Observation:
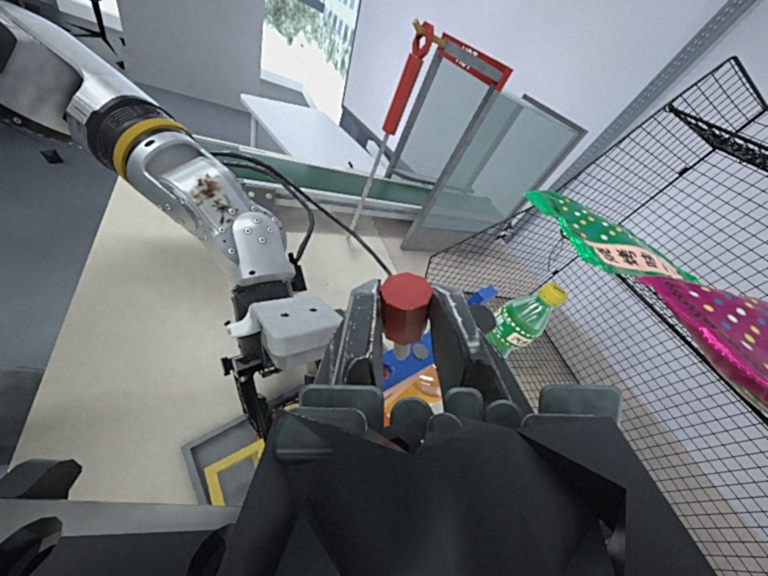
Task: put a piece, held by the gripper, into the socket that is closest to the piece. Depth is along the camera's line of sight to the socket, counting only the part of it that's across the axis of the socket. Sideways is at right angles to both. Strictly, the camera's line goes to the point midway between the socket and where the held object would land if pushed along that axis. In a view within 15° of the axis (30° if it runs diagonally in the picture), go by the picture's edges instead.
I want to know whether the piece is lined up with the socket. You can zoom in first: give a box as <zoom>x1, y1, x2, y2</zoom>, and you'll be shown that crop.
<zoom>350, 290, 470, 410</zoom>
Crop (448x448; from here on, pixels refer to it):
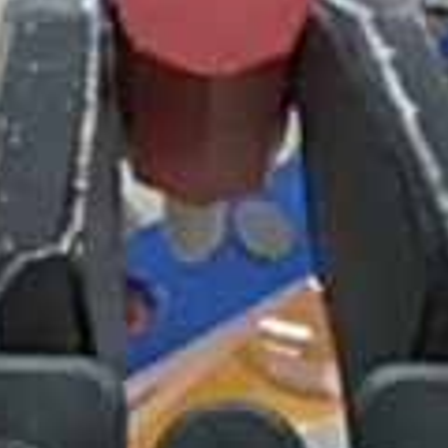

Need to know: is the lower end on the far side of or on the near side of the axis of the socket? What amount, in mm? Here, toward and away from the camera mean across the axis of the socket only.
5.9 mm to the near side

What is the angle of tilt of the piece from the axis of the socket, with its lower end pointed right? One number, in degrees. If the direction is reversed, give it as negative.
18

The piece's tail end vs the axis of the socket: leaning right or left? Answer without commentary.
Left
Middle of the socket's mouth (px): [133, 298]
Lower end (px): [189, 246]
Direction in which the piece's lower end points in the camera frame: [0.00, 0.71, 0.70]
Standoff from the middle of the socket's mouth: 24.4 mm
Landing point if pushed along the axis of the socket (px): [114, 330]
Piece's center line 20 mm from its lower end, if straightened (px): [268, 158]
